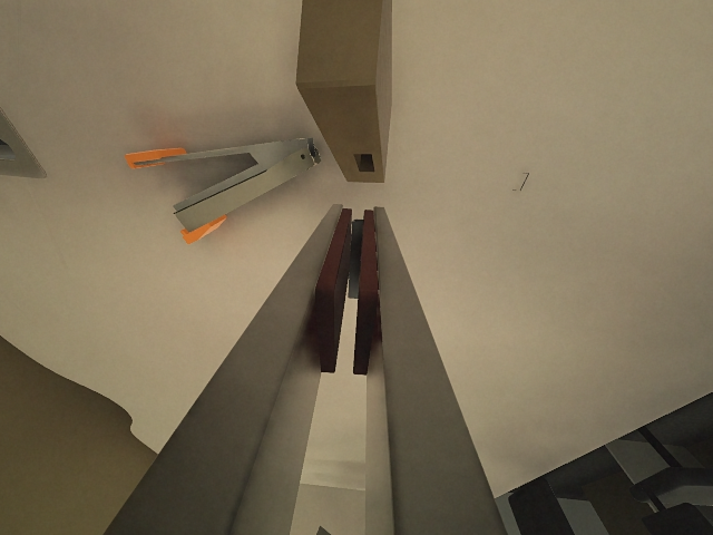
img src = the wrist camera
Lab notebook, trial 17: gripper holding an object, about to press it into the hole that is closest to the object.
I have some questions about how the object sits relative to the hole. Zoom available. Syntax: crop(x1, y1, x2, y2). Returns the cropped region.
crop(180, 100, 430, 350)
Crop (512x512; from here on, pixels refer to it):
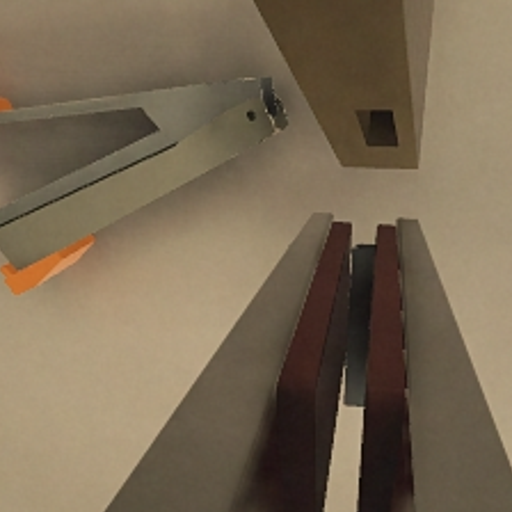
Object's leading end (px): (366, 246)
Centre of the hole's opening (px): (378, 130)
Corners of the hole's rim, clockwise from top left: (354, 110), (392, 110), (399, 147), (367, 146)
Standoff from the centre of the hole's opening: 17 mm
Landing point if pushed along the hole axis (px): (375, 142)
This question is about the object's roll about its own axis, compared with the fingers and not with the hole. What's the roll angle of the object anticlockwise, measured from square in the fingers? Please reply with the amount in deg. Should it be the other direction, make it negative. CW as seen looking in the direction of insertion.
0
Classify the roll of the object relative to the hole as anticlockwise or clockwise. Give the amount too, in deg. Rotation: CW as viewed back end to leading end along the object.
Clockwise, 9 degrees
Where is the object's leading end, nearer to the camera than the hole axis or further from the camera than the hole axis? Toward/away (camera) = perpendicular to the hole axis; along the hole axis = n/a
Further
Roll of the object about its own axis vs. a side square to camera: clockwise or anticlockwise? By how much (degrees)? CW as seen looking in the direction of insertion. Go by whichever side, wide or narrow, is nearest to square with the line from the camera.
Anticlockwise, 1 degree
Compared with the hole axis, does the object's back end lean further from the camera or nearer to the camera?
Further
